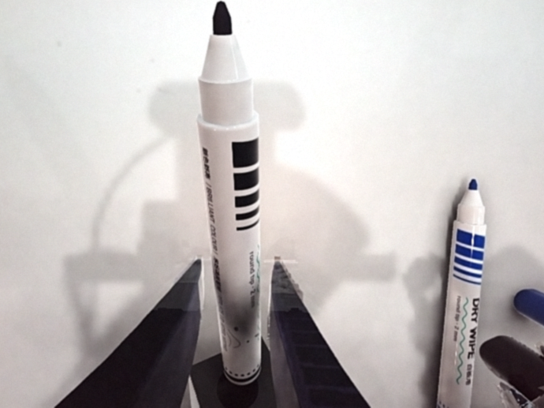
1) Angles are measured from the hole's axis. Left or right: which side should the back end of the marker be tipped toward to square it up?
Right
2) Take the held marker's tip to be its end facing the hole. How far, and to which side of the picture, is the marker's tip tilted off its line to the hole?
3° to the right
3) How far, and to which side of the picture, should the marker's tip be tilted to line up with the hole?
3° to the left
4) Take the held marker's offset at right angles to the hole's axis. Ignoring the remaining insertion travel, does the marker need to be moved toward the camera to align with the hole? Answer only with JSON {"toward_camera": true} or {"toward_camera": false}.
{"toward_camera": true}
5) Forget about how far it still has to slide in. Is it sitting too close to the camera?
No
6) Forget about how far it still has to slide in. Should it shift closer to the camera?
Yes
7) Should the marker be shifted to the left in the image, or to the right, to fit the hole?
It should be shifted to the left.
